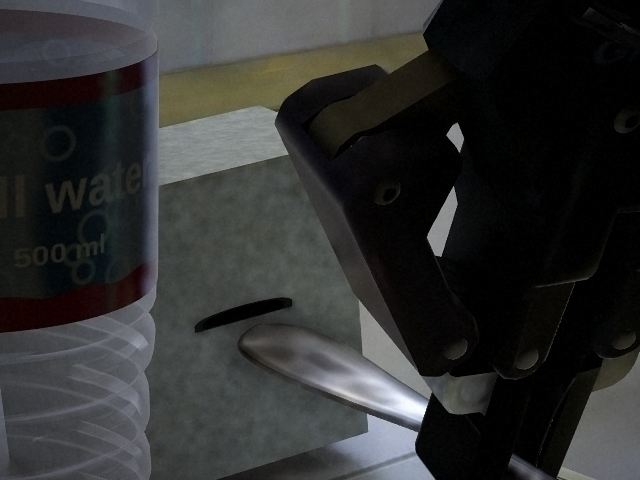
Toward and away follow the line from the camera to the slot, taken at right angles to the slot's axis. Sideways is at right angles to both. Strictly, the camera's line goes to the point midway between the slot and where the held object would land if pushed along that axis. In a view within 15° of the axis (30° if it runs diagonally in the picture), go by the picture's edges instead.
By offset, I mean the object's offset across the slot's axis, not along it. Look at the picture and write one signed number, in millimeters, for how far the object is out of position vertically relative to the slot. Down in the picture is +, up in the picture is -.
+2 mm
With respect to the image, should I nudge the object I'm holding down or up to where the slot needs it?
up
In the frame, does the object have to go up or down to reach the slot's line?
It has to go up in the frame.
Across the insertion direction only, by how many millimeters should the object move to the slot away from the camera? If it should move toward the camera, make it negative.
-4 mm
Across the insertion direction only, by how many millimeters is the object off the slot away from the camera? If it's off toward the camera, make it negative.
+4 mm
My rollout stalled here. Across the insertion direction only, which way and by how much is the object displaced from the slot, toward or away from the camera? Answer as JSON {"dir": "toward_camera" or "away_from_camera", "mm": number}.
{"dir": "away_from_camera", "mm": 4}
